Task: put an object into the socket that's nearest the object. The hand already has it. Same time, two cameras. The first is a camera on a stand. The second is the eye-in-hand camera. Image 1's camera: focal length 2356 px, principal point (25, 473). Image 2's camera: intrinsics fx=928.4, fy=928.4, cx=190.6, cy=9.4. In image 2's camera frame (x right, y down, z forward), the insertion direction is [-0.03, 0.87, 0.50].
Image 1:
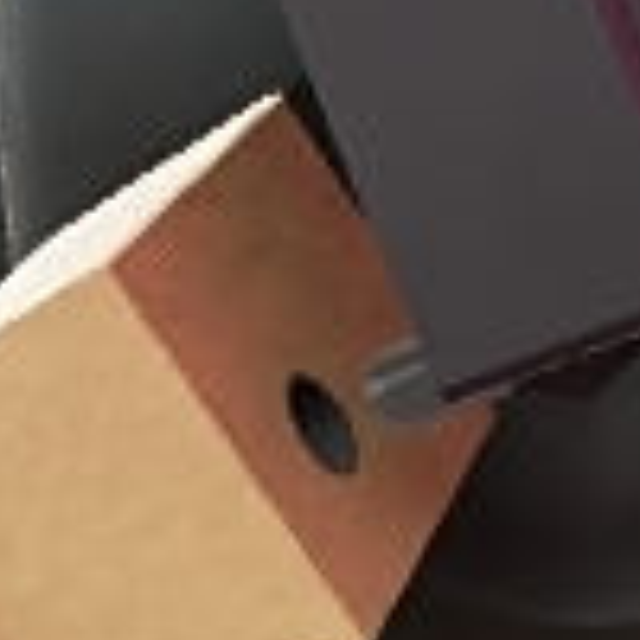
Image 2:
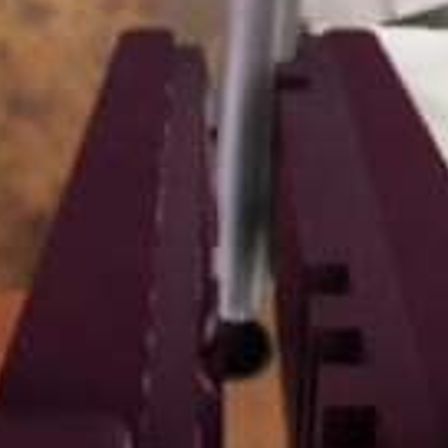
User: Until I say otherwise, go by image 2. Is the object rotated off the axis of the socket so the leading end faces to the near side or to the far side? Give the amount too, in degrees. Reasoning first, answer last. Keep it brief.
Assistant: If it were straight, the object would be seen about 43° from end-on
It's seen about 47° from end-on
Its rear end leans 47 - 43 = 4° to the far side, so its leading end points to the near side
Answer: near side, 4°
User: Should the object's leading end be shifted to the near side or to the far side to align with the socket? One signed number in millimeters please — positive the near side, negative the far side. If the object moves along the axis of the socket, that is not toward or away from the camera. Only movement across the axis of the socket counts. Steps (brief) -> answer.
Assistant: Image 2: leading end at (237, 300), socket at (231, 345)
Image 1: leading end at (385, 398), socket at (321, 424)
Let g be the gap along the axis, d the offset away from image 2's camera, and s the offset to the right in image 2
s ≈ 0.2 mm
In image 2 it looks 3.3 mm out along the axis: 0.65 g + 0.76 d = 3.3
In image 1 it looks 3.9 mm out along the axis: 0.9 g - 0.08 d - 0.43 s = 3.9
Solving: g = 4.5 mm, d = 0.5 mm
Answer: 0.5
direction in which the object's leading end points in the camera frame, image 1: [-0.75, 0.35, 0.56]
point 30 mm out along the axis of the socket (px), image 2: (255, 21)
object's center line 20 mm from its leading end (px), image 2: (255, 76)
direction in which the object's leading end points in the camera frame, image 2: [-0.04, 0.90, 0.43]
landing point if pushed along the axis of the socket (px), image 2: (234, 340)
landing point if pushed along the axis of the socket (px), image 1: (323, 432)
